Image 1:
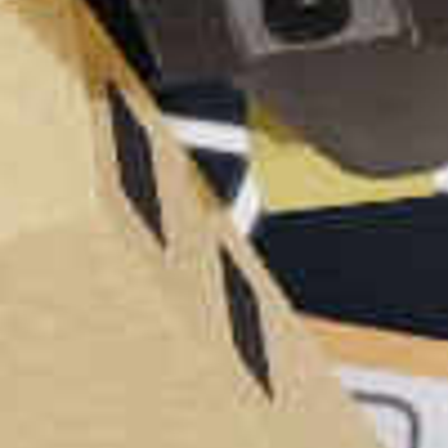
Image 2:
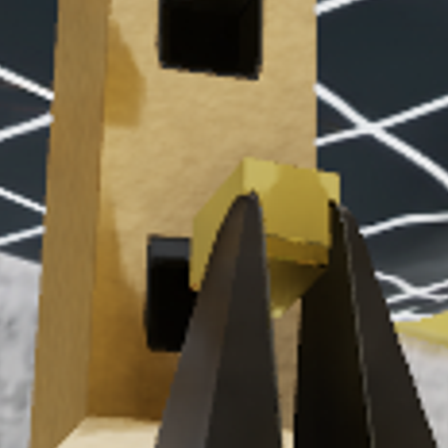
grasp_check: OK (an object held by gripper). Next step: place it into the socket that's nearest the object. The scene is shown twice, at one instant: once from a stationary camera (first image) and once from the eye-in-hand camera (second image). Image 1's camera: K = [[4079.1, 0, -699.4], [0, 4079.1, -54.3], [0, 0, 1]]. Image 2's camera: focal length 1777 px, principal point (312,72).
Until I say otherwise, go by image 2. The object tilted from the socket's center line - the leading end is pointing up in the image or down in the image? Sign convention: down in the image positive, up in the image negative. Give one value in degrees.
7
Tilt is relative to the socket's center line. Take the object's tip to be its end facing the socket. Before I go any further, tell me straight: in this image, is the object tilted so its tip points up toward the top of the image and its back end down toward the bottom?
No
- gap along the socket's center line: 8.5 mm
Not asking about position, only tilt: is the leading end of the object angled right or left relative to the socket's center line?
left
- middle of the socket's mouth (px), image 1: (135,162)
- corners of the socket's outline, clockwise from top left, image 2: (152,239), (255,249), (253,353), (148,345)
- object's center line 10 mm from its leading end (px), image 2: (284,219)
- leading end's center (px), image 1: (253,137)
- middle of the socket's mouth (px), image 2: (203,296)
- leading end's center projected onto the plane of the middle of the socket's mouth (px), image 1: (136,168)
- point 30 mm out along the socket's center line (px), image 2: (312,179)
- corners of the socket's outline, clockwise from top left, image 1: (106,77), (148,138), (164,247), (122,187)
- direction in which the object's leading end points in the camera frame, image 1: [-0.93, 0.13, 0.35]
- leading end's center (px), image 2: (236,269)
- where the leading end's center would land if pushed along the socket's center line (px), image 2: (209,298)
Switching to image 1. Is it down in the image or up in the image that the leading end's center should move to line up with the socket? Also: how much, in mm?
up, 0.4 mm
